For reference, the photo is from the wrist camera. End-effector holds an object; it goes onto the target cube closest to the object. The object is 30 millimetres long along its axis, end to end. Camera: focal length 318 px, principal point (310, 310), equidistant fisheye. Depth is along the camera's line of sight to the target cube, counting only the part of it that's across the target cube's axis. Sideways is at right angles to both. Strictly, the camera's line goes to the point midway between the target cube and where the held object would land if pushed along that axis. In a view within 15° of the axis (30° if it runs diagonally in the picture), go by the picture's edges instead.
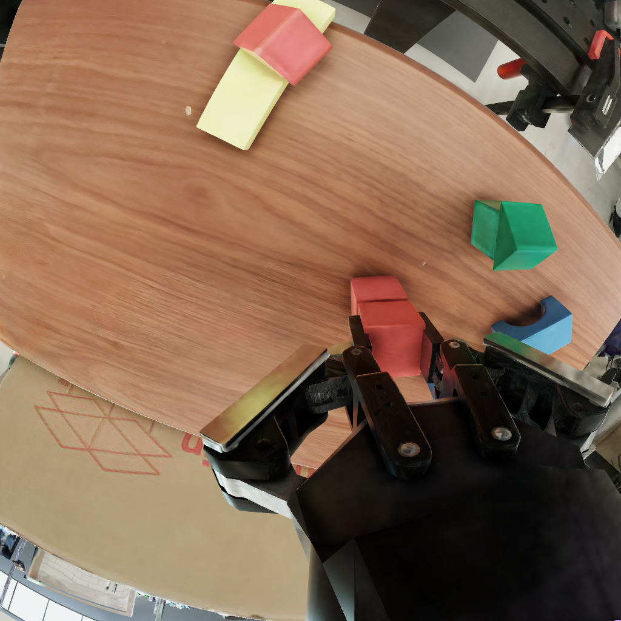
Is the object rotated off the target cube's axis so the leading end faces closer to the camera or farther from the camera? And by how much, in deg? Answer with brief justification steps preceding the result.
If it were straight, the object would be seen about 35° from end-on
It's seen about 27° from end-on
Its back end leans 35 - 27 = 8° closer to the camera, so its leading end points farther from the camera
Answer: 8° farther

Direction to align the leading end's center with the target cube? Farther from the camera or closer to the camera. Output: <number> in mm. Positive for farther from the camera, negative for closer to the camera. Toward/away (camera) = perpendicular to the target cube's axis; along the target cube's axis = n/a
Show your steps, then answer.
Leading end at (383, 325), target cube at (381, 322)
Gap along the axis ≈ 2.9 mm
Pushed straight on, it lands at (382, 322)
Its miss has a component of 0.7 px farther from the camera
Scale that way ≈ 1.45 px/mm
Offset = 0.7 / 1.45 = 0.5 mm
Answer: -0.5

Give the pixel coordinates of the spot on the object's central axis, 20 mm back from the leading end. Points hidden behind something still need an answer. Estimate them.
(390, 342)

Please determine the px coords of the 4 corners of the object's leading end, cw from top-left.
(357, 302), (410, 300), (406, 346), (357, 349)

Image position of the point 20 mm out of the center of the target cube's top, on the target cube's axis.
(389, 343)

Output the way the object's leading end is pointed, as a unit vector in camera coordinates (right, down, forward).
[0.03, -0.38, 0.93]

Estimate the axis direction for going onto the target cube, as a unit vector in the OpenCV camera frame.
[0.00, -0.50, 0.86]

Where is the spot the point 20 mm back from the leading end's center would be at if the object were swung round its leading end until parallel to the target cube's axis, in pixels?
(391, 346)
